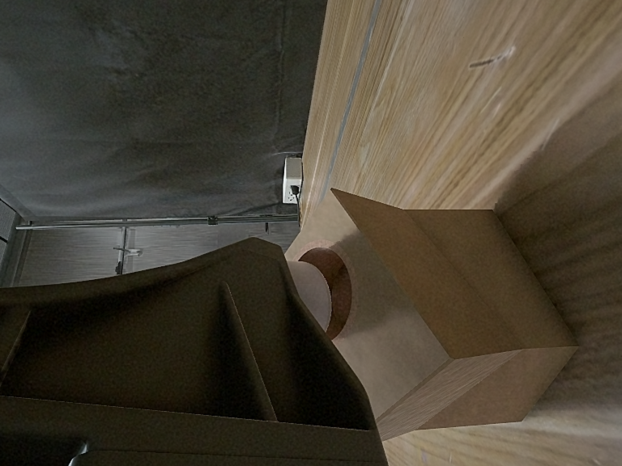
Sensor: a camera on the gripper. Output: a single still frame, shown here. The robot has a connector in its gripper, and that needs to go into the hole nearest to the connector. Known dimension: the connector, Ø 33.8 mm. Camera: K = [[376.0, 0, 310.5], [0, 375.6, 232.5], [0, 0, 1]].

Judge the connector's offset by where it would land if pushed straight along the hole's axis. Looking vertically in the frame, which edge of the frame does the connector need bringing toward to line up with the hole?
The top edge
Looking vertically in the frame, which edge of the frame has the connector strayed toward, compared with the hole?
The bottom edge
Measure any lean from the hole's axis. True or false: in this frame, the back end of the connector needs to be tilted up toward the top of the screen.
True
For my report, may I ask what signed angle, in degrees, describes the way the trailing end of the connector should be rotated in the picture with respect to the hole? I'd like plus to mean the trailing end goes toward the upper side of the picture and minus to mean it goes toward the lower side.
+3°
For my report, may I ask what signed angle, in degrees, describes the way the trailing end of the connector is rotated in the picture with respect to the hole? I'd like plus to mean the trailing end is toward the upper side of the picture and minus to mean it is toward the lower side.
-3°
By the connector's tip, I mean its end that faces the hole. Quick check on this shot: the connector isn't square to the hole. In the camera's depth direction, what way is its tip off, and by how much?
Away from the camera, 2°
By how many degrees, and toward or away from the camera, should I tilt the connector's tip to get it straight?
2 degrees, toward the camera.
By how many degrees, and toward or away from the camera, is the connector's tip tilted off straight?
2 degrees, away from the camera.
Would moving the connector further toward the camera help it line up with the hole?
Yes
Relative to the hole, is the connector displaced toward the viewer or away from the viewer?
Away from the viewer
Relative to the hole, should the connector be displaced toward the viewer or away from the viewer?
Toward the viewer
